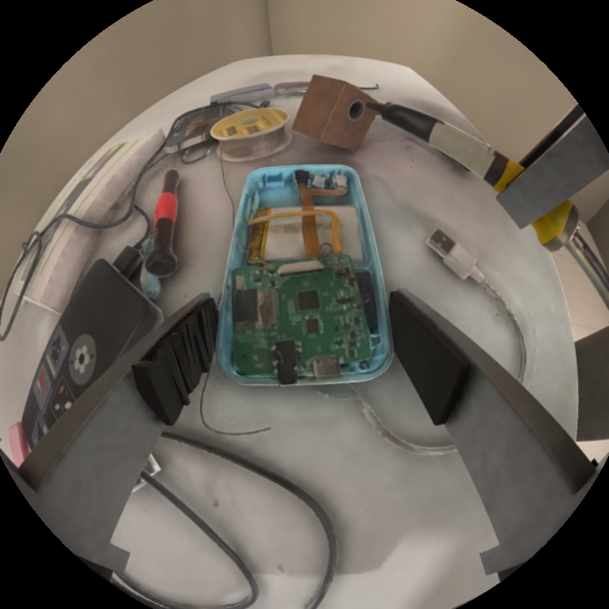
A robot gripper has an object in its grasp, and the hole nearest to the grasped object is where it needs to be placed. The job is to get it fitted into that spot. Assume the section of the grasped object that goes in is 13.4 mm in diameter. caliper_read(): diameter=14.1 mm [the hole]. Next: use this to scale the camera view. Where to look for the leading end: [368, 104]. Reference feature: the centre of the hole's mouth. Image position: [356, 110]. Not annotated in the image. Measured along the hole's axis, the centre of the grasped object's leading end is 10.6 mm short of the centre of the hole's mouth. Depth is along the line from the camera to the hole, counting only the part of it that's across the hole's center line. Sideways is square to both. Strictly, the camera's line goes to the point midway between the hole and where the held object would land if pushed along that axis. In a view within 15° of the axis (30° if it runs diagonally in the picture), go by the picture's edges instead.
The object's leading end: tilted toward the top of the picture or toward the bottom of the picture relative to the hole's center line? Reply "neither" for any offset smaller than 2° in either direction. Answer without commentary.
down
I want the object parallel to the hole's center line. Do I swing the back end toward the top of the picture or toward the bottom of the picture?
down
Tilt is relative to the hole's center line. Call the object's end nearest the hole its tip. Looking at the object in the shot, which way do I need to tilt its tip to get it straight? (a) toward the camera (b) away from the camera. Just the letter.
b
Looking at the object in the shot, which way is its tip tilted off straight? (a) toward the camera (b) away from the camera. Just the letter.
a
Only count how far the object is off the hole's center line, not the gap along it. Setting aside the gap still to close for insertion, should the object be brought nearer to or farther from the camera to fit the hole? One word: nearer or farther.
farther
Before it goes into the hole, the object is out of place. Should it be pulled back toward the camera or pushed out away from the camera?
Pushed out
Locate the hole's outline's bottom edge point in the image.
[353, 119]
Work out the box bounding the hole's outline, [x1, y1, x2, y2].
[349, 101, 363, 119]
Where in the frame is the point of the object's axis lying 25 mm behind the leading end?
[404, 117]
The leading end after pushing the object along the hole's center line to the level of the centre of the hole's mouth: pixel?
[356, 100]
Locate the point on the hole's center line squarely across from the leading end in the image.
[368, 115]
